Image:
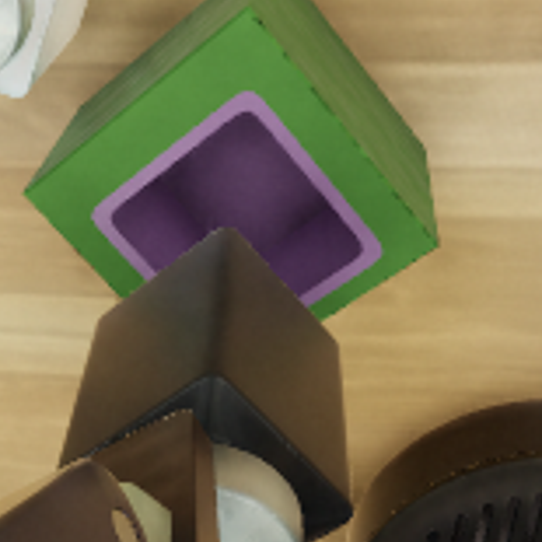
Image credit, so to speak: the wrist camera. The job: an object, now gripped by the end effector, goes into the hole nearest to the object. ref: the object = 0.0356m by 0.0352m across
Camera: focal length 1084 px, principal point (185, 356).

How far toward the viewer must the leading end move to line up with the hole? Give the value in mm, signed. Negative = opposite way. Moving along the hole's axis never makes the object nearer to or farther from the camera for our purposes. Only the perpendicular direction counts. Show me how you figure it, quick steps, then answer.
Leading end at (218, 332), hole at (235, 233)
Gap along the axis ≈ 27.7 mm
Pushed straight in, it lands at (232, 269)
Its miss has a component of 35.1 px away from the viewer
Scale that way ≈ 4.17 px/mm
Offset = 35.1 / 4.17 = 8.4 mm
So: 8.4
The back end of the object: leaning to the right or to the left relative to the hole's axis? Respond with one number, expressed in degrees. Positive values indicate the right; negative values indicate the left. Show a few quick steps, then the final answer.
Leading end at (218, 332)
30 mm back along its center line: (209, 423)
If it were straight, that would be at (198, 419)
The difference has a component of 11.5 px to the right
At about 5.78 px/mm, that's 11.5 / 5.78 = 2.0 mm
Its back end leans asin(2.0 / 30) = 4° that way, so its leading end points to the left
So: 4
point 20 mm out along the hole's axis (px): (225, 276)
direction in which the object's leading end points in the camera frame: [0.07, -0.54, 0.84]
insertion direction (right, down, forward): [0.14, -0.52, 0.84]
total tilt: 4°
